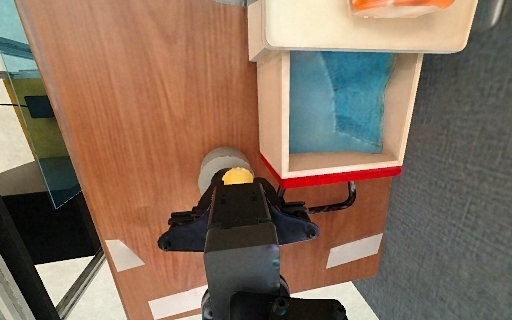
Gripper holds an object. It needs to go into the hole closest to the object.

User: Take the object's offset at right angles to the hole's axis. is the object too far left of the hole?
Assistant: no
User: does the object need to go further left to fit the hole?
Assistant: yes
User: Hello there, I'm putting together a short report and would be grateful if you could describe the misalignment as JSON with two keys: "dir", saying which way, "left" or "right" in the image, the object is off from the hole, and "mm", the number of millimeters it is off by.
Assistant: {"dir": "right", "mm": 10}
